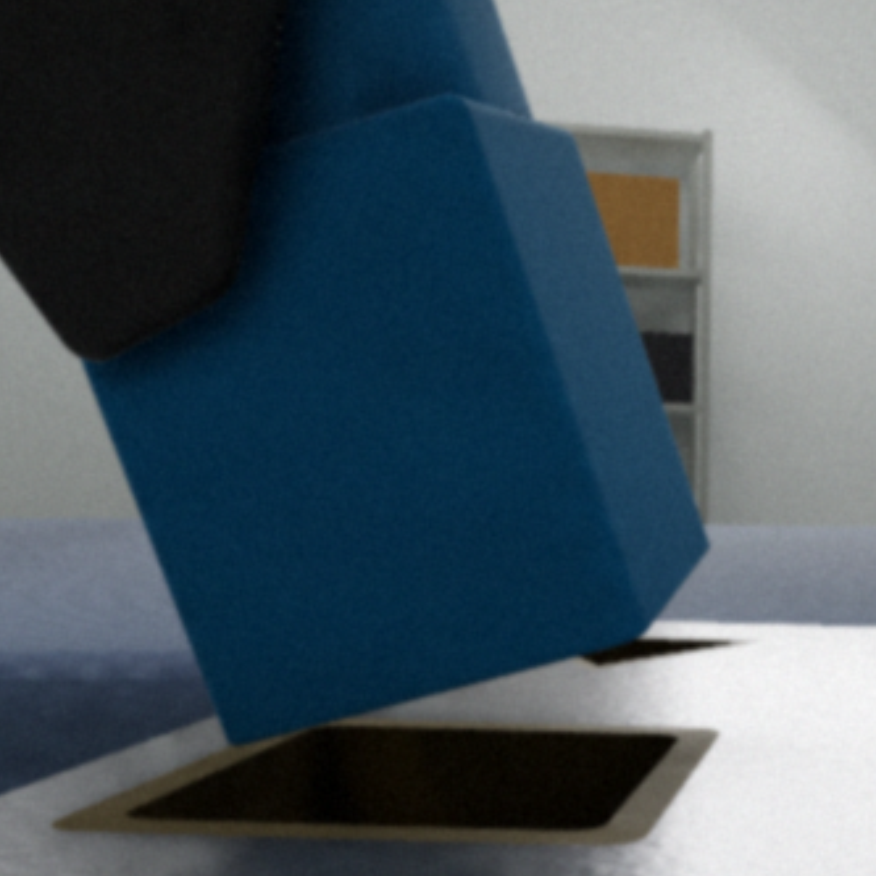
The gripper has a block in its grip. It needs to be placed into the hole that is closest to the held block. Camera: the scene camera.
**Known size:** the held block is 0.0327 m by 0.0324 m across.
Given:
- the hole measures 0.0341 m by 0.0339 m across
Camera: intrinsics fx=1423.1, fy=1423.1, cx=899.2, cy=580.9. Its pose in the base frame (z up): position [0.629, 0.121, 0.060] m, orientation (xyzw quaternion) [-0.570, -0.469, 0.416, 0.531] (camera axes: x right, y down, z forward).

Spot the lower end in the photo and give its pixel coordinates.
(497, 636)
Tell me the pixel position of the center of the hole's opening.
(438, 770)
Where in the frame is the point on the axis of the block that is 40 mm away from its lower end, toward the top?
(324, 149)
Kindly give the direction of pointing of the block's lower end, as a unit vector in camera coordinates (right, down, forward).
[0.27, 0.94, 0.21]
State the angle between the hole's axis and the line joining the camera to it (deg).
77.5°
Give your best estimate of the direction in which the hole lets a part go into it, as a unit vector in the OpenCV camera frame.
[-0.02, 1.00, 0.09]
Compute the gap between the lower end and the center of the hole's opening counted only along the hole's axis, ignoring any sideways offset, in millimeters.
10.6 mm
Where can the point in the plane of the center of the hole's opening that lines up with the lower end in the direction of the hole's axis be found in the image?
(497, 763)
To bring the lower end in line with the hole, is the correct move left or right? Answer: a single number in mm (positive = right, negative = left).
-4.6
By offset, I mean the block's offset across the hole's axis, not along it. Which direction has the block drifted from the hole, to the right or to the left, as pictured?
It has drifted to the right.
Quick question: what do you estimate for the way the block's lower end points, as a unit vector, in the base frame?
[-0.06, 0.31, -0.95]
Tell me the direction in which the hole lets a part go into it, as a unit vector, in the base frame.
[0.00, 0.00, -1.00]
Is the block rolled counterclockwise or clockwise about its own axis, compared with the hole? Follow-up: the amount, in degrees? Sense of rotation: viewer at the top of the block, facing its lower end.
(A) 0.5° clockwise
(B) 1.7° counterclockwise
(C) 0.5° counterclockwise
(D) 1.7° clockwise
D
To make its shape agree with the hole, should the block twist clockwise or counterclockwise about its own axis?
counterclockwise
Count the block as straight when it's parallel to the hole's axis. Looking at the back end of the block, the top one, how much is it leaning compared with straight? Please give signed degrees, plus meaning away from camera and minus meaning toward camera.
-2.4°
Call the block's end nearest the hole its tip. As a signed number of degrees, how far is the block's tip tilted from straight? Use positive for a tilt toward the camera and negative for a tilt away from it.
-2.4°
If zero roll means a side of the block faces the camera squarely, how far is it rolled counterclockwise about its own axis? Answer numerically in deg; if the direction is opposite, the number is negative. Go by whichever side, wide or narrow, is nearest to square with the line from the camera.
-21.1
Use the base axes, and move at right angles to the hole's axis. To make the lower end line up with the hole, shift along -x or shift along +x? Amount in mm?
+x, 2.1 mm
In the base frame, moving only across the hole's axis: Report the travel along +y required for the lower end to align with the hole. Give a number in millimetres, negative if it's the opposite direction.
-4.4
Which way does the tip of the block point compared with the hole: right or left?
Right
